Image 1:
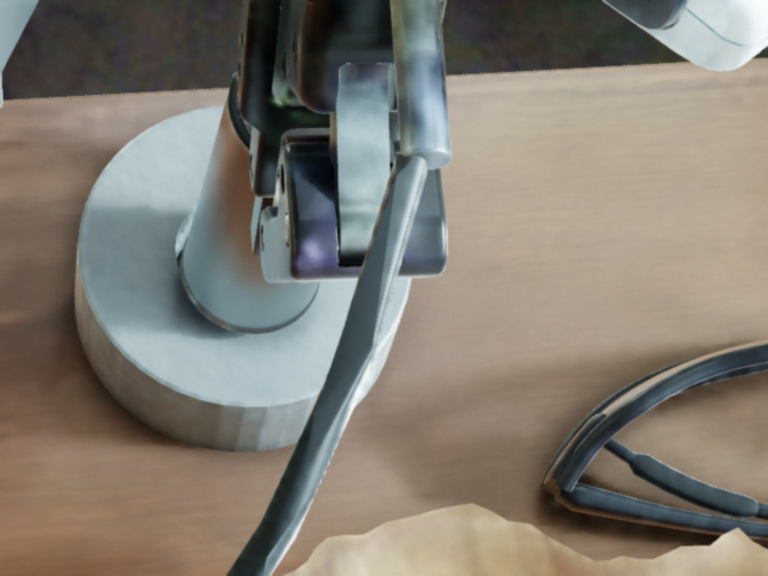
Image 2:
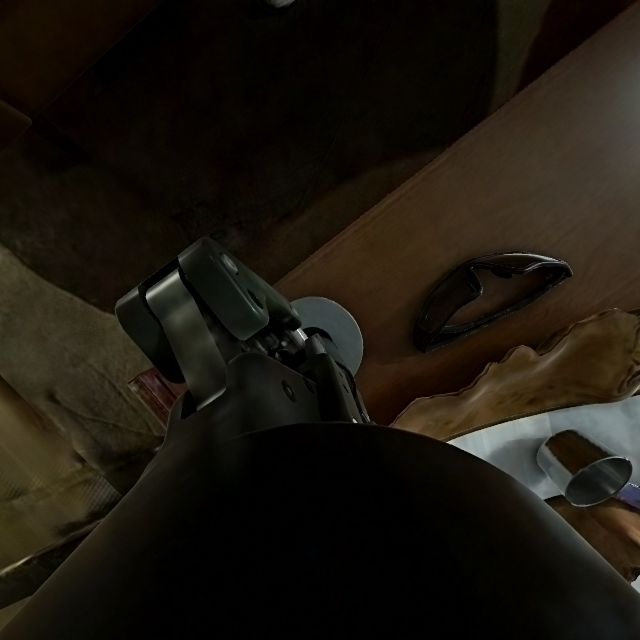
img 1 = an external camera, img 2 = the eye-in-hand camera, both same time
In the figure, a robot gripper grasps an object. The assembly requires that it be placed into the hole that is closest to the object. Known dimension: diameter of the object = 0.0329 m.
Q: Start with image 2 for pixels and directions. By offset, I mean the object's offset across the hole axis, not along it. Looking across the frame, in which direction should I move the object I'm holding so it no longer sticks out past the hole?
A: To the left.
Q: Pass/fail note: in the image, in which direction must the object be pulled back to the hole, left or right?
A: Left
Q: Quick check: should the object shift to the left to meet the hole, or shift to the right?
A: It should shift to the left.
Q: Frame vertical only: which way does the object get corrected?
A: Toward the top
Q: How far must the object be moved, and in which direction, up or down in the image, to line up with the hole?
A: 6 mm up
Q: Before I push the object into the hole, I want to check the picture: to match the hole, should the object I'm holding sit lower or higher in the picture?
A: higher
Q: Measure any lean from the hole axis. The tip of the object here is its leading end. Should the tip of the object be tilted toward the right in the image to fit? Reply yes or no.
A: yes
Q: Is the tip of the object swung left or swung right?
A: It's swung left.
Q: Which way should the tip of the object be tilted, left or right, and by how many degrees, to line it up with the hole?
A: Right, 3 degrees
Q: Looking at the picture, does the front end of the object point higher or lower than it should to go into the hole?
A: lower
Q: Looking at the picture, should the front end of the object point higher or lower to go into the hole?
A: higher
